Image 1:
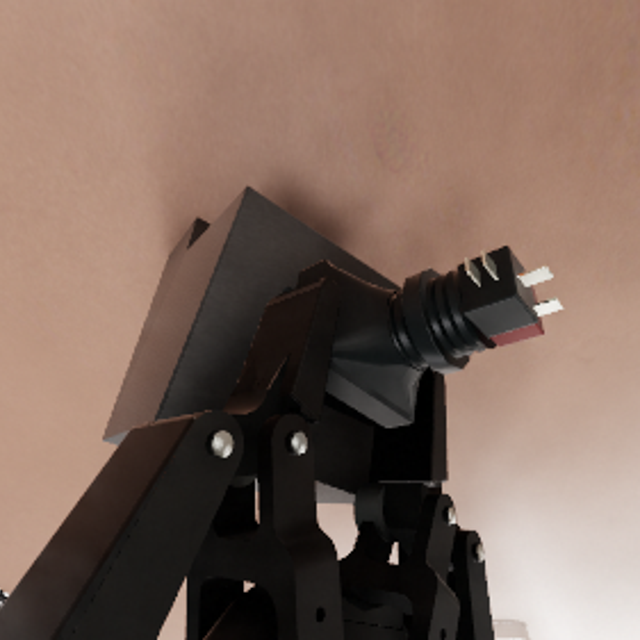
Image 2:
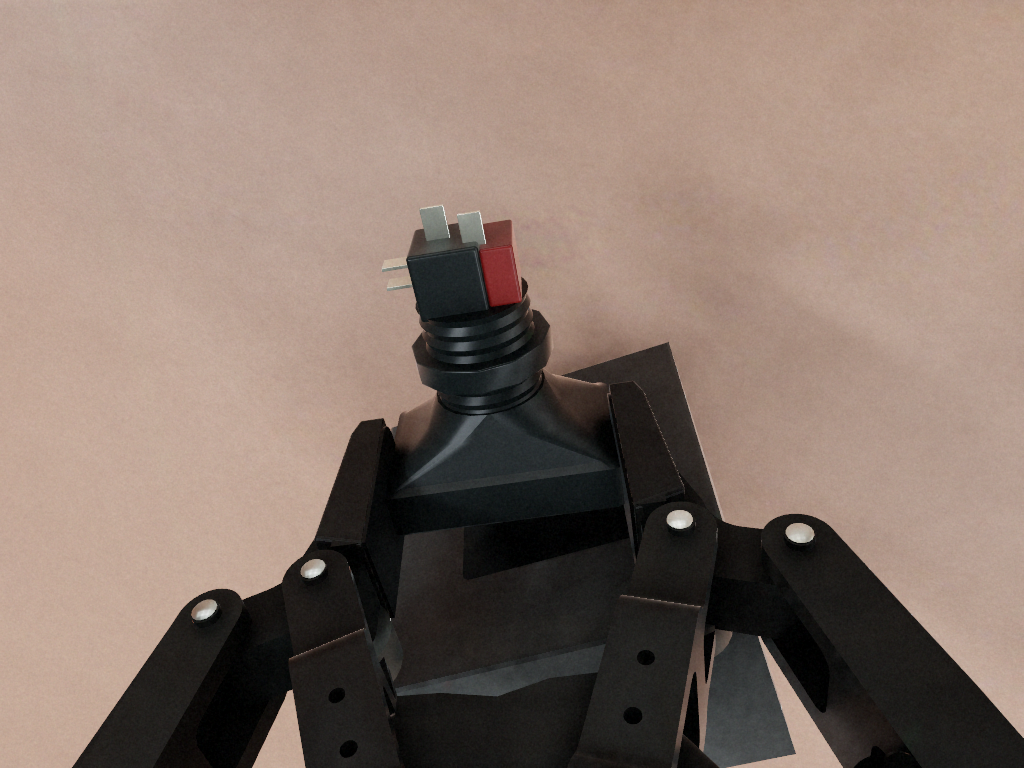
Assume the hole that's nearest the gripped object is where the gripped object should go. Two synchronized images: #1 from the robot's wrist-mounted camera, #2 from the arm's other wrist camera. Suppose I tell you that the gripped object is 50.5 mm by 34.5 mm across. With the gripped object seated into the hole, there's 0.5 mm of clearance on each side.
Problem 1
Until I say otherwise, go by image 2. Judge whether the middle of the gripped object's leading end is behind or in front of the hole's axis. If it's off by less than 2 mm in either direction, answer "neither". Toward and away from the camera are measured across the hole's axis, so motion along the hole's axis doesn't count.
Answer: In front
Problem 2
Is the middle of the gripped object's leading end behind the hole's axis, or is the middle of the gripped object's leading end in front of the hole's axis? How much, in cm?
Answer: 0.35 cm in front
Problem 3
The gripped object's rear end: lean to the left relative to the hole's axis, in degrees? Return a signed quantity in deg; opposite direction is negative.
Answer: -13
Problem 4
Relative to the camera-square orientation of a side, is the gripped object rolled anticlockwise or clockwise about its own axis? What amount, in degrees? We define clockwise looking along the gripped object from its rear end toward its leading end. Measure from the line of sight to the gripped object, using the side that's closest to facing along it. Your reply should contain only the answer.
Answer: 7 degrees clockwise
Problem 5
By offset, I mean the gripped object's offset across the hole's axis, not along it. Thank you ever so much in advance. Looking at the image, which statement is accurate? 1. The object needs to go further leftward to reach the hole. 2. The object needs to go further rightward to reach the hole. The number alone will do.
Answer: 2
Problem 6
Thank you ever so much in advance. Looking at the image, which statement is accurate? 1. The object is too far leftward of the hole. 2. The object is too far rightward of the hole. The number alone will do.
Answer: 1
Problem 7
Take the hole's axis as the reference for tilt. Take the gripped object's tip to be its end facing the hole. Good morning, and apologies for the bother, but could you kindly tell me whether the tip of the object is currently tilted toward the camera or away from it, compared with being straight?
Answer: Toward
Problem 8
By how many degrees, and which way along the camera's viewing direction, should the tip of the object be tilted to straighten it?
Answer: 5° away from the camera
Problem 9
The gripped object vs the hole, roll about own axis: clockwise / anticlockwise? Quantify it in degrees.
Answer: 1 degree anticlockwise
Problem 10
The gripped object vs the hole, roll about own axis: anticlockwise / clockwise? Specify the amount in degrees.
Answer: 1 degree anticlockwise
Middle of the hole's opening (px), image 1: x=330, y=357
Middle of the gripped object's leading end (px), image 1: x=343, y=352
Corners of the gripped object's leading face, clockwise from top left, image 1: x=297, y=269, x=388, y=342, x=387, y=430, x=281, y=366
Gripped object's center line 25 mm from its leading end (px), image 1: x=411, y=329
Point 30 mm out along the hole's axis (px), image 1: x=388, y=336
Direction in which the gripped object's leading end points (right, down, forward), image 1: [-0.75, 0.32, 0.58]
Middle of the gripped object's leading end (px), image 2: x=509, y=474
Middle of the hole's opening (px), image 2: x=560, y=497
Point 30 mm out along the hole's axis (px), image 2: x=518, y=411
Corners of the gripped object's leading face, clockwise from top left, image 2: x=410, y=446, x=611, y=418, x=628, y=508, x=393, y=539
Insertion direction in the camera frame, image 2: [0.35, 0.73, 0.59]
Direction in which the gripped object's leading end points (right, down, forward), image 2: [0.17, 0.85, 0.50]
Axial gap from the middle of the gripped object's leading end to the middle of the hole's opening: 1.76 cm
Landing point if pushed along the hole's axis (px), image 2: x=535, y=522
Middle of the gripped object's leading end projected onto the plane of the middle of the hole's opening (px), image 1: x=312, y=363
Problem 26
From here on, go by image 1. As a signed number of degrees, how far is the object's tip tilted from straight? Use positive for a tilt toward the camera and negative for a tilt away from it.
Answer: +14°
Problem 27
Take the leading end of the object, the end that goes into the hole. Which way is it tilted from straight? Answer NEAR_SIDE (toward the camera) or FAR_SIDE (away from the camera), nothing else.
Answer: NEAR_SIDE
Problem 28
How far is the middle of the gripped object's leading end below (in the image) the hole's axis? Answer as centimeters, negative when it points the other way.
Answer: 0.00
